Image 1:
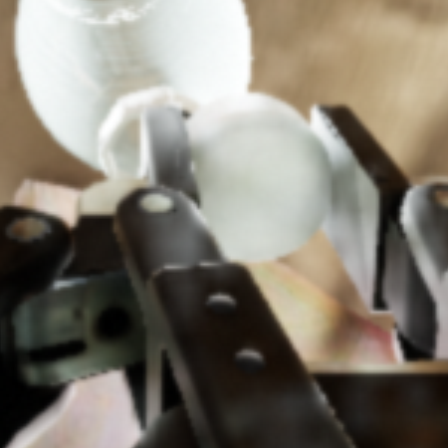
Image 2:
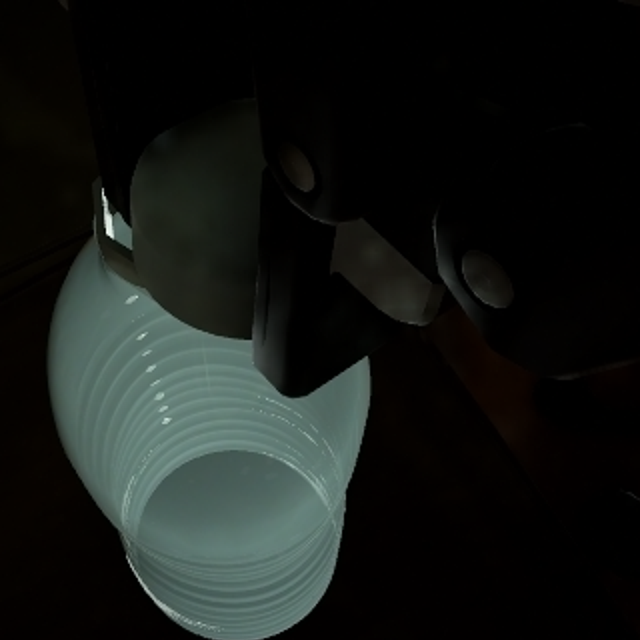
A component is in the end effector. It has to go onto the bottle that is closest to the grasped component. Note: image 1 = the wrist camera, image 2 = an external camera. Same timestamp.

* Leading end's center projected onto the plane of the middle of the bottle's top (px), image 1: (238, 151)
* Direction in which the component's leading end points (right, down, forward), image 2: [0.06, 0.51, 0.86]
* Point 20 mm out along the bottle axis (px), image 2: (156, 98)
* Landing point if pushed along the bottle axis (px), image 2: (249, 266)
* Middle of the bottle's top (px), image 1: (161, 158)
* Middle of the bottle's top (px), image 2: (174, 197)
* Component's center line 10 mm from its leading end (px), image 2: (253, 191)
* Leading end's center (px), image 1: (243, 164)
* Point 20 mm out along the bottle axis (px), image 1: (175, 216)
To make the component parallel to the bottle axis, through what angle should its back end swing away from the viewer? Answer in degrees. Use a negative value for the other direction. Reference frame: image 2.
-6
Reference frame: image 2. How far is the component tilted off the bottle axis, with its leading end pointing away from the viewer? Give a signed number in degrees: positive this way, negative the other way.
-6
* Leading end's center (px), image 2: (247, 245)
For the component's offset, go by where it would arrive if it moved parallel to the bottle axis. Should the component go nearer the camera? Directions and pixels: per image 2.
No
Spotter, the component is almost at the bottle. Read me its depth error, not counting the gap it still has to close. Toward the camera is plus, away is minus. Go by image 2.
+12.9 mm
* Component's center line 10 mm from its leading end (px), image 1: (254, 185)
